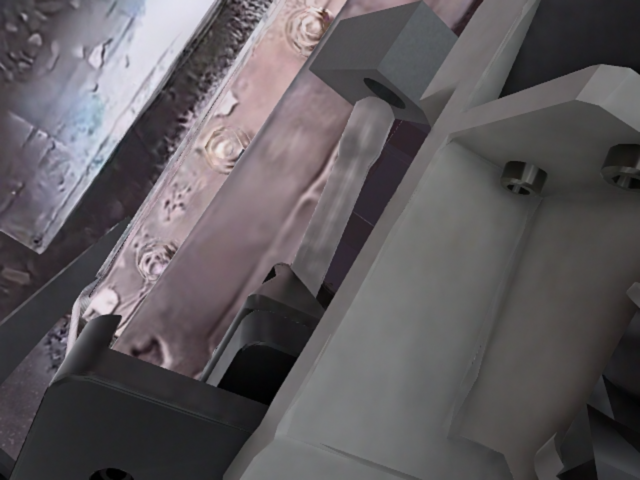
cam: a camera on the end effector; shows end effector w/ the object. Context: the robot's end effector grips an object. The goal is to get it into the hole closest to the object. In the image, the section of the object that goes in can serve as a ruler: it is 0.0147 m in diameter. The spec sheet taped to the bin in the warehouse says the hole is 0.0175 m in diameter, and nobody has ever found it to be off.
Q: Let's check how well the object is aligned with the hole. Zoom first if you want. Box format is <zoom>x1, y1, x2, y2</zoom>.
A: <zoom>240, 40, 480, 280</zoom>
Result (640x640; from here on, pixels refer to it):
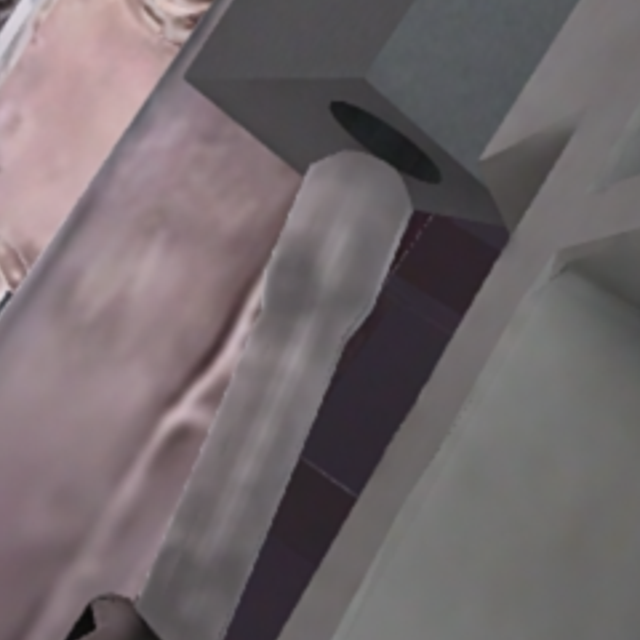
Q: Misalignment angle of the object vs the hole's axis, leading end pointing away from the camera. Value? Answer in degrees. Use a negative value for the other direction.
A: 13.5
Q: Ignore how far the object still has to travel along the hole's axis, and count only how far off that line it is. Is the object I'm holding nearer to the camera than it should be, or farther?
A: It's farther than it should be.
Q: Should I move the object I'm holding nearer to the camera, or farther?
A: I should move it nearer.
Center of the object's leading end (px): (367, 171)
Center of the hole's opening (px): (385, 143)
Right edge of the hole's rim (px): (441, 182)
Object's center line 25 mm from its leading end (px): (297, 339)
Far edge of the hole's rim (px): (376, 156)
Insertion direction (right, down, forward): [0.56, -0.82, -0.07]
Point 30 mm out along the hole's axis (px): (254, 336)
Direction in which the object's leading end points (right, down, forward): [0.38, -0.91, 0.15]
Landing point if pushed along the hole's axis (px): (382, 150)
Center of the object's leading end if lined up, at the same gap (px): (370, 165)
